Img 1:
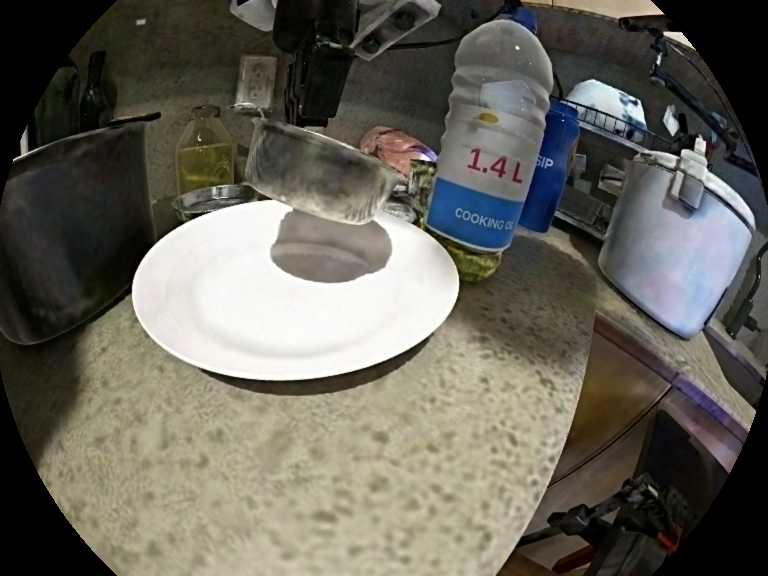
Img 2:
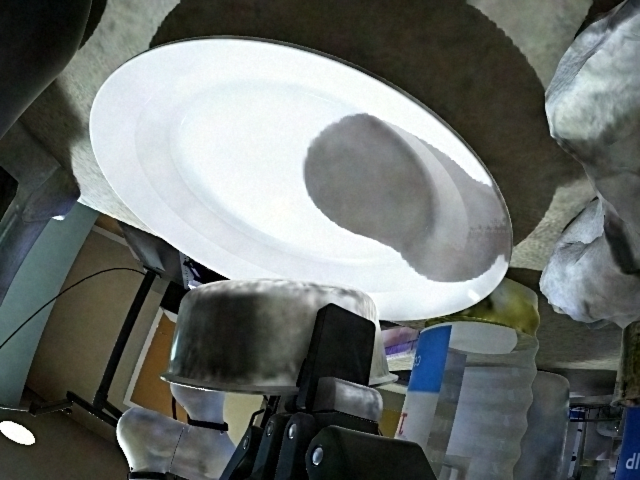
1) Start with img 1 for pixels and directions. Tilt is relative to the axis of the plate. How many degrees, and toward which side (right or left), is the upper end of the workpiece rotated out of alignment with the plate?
18° to the right
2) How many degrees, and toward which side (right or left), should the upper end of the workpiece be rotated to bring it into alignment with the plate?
18° to the left
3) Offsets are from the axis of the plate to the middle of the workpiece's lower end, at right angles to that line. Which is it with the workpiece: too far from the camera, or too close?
Too far from the camera, 7.1 mm.
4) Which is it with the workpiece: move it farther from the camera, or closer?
Move it closer to the camera, 7.1 mm.
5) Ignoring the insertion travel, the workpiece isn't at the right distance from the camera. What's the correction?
Bring it closer to the camera.
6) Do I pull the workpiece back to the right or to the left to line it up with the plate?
left
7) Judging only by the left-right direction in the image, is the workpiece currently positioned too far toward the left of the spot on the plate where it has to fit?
No
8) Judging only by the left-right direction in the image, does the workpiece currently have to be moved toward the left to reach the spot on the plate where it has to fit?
Yes
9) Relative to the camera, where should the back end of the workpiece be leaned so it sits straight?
Toward the camera
